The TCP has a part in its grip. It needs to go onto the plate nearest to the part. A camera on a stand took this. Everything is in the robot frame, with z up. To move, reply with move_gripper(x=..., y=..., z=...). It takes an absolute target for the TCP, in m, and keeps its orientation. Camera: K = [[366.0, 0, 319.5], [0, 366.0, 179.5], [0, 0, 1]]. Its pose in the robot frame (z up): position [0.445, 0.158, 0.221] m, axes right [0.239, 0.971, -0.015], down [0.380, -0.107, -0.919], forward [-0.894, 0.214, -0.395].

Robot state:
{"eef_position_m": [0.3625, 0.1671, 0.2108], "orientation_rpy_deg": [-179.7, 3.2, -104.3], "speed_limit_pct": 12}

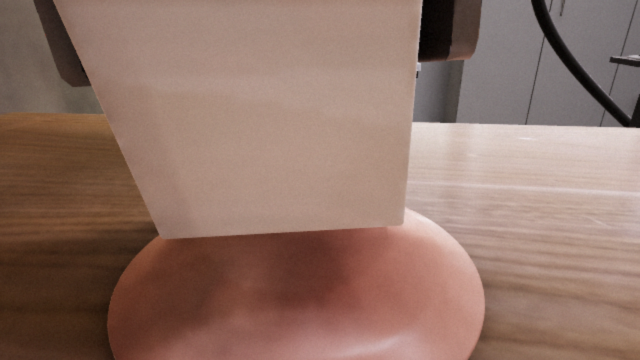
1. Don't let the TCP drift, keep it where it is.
move_gripper(x=0.3625, y=0.1671, z=0.2108)
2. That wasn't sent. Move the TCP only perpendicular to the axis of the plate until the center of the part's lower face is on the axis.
move_gripper(x=0.3669, y=0.1683, z=0.2108)
